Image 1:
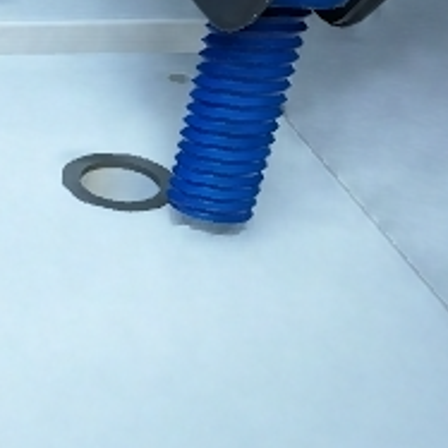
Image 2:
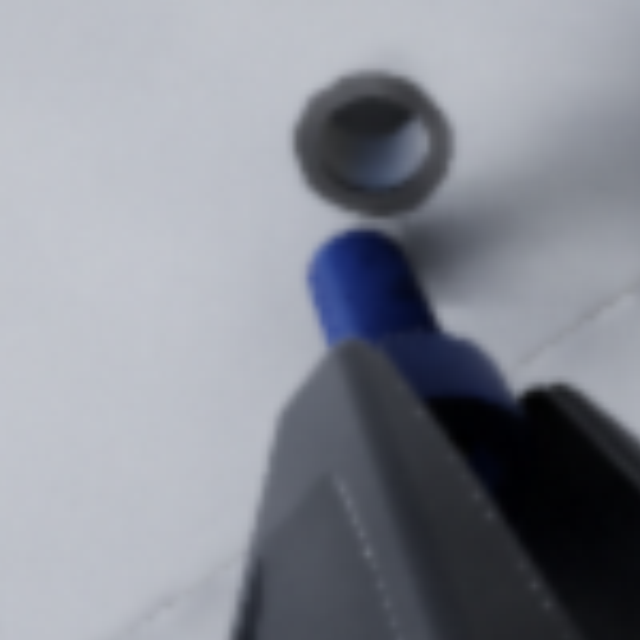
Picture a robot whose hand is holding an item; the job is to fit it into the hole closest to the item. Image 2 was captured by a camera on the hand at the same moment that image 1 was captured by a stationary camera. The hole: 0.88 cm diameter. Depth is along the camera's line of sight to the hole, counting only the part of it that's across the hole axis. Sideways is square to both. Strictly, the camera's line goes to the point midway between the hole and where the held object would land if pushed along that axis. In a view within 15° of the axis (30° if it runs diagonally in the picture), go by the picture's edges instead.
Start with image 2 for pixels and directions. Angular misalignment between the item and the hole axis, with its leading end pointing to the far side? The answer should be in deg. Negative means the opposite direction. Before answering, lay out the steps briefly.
Leading end at (356, 270)
10 mm back along its center line: (382, 334)
If it were straight, that would be at (356, 344)
The difference has a component of 8.0 px to the near side
At about 11.33 px/mm, that's 8.0 / 11.33 = 0.7 mm
Its rear end leans asin(0.7 / 10) = 4° that way, so its leading end points to the far side
Final answer: +4

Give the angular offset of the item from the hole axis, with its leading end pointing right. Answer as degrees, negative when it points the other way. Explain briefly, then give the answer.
Leading end at (356, 270)
10 mm back along its center line: (382, 334)
If it were straight, that would be at (356, 344)
The difference has a component of 26.8 px right
At about 13.43 px/mm, that's 26.8 / 13.43 = 2.0 mm
Its rear end leans asin(2.0 / 10) = 12° that way, so its leading end points left
Final answer: -12

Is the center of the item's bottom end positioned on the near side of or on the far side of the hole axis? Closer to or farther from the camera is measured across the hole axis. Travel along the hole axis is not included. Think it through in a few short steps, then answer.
Image 2: leading end at (356, 270), hole at (372, 146)
Image 1: leading end at (207, 206), hole at (119, 180)
Let g be the gap along the axis, d the offset away from image 2's camera, and s the offset to the right in image 2
s ≈ -1.4 mm
In image 2 it looks 10.0 mm out along the axis: 0.47 g + 0.88 d + 0.01 s = 10.0
In image 1 it looks -1.4 mm out along the axis: 0.86 g - 0.22 d + 0.46 s = -1.4
Solving: g = 1.8 mm, d = 10.4 mm
Final answer: Far side
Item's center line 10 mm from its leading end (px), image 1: (232, 110)
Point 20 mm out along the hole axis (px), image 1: (151, 4)
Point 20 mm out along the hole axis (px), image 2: (375, 286)
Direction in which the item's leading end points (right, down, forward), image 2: [-0.12, -0.27, 0.96]
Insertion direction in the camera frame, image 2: [0.08, -0.35, 0.93]
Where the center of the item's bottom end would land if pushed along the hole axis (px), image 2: (356, 259)
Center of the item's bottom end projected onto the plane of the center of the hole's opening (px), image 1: (203, 220)
